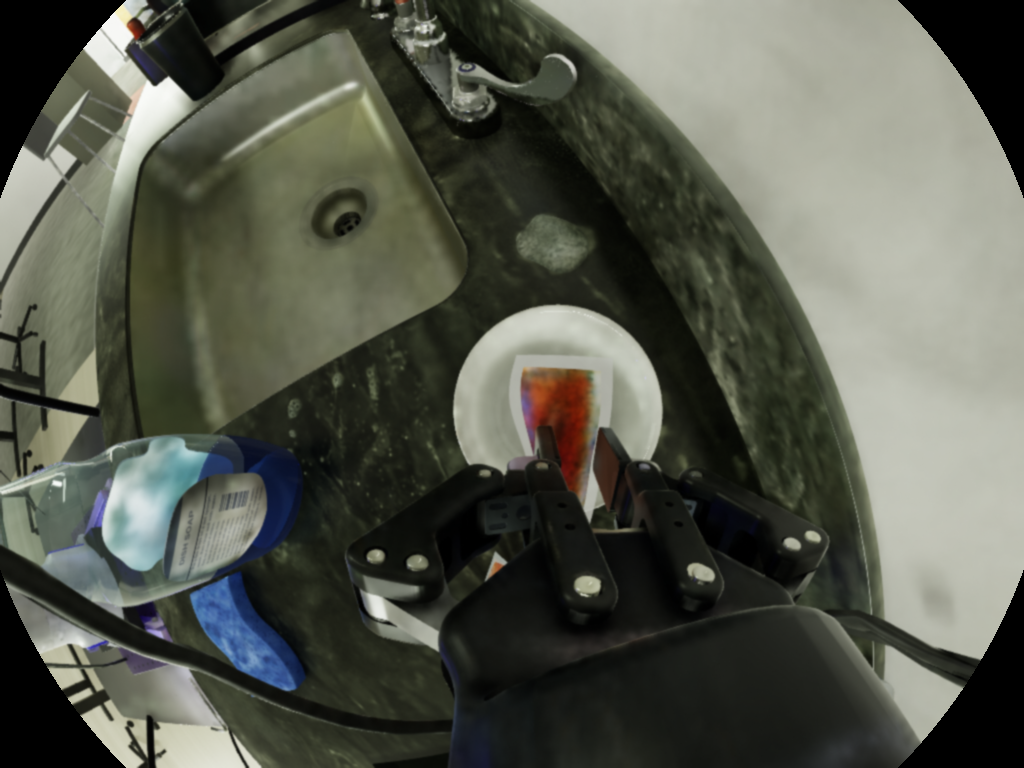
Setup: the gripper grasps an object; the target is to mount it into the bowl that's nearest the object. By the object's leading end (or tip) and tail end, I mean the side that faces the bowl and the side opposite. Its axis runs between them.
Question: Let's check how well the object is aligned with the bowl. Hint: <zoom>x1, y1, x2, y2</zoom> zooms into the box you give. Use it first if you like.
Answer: <zoom>270, 200, 750, 680</zoom>
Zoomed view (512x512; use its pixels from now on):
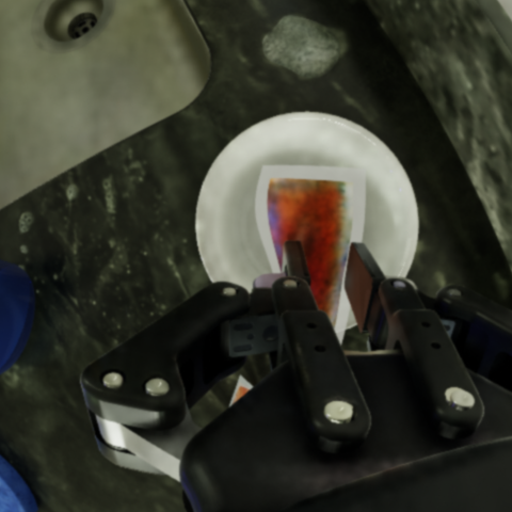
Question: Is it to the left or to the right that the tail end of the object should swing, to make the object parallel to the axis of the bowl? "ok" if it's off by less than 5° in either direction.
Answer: ok
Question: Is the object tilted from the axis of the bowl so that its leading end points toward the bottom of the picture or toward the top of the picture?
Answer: up
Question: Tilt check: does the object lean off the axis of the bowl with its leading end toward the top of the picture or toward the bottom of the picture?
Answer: up
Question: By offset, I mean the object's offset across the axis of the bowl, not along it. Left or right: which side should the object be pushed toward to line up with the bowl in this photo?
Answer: right
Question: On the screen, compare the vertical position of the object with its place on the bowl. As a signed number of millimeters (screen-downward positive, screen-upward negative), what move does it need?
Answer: -24 mm
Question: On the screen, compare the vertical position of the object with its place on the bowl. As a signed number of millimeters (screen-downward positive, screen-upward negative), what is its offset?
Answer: +24 mm
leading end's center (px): (300, 271)
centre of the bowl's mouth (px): (311, 221)
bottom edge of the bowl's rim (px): (311, 332)
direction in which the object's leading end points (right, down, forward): [0.01, -0.15, 0.99]
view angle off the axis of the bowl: 9°
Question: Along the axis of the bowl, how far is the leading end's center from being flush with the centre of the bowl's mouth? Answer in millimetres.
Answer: Hard to tell when looking along the axis: about 11 to 33 mm. A look from the side would help.
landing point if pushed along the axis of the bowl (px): (295, 269)
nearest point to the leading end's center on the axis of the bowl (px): (319, 216)
